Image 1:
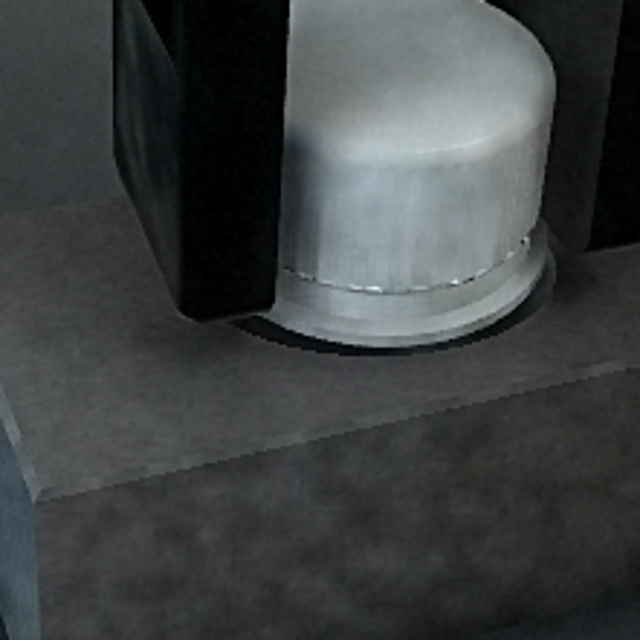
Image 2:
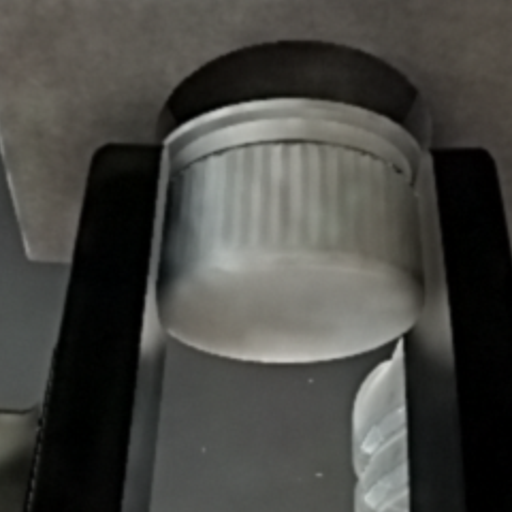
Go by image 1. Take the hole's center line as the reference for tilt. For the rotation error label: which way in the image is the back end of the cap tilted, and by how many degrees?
Right, 4°

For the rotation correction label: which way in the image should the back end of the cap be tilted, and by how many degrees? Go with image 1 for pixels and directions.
Left, 4°

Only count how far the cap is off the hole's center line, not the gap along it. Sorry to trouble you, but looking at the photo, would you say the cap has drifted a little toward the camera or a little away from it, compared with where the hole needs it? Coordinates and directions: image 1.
toward

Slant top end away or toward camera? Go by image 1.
away

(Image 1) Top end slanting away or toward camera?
toward

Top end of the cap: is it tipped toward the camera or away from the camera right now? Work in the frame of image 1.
toward
